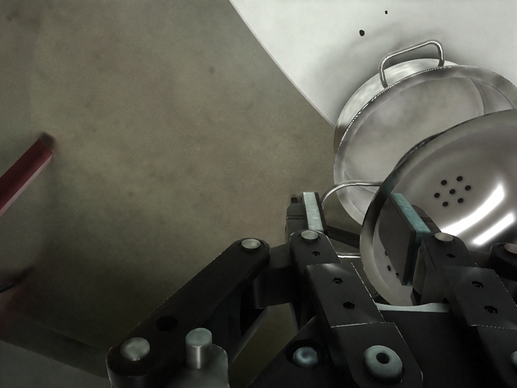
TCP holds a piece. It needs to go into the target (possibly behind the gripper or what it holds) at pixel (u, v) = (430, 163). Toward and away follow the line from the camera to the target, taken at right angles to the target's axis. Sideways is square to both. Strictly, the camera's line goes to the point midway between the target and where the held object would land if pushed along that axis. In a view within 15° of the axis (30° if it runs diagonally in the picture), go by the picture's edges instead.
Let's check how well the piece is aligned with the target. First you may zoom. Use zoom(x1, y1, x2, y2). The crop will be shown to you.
zoom(217, 10, 517, 310)
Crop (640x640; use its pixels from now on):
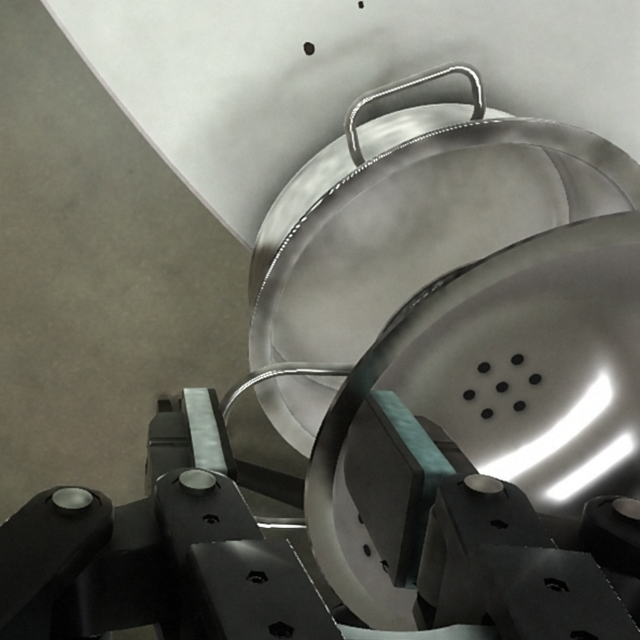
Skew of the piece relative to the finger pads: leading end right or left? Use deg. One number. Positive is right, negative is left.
-2
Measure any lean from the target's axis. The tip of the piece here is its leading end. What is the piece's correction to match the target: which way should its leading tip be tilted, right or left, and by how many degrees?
Right, 2 degrees
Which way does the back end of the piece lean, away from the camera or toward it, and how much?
Toward the camera, 4 degrees.
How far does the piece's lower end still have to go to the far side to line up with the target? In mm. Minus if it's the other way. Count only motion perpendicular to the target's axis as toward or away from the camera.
-1.7
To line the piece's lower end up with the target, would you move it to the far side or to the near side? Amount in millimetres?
1.7 mm to the near side
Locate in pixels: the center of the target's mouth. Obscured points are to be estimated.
[455, 327]
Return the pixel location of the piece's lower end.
[488, 371]
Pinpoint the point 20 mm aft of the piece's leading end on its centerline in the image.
[529, 417]
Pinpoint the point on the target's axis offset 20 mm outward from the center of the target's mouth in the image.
[489, 371]
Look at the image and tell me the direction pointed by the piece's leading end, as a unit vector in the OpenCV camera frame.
[0.00, -0.49, 0.87]
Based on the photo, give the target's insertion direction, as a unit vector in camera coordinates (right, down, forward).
[-0.01, -0.56, 0.83]
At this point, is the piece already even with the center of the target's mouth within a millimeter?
no
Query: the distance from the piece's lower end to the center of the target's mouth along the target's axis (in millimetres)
17.9
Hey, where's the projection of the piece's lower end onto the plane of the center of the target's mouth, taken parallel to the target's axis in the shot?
[458, 332]
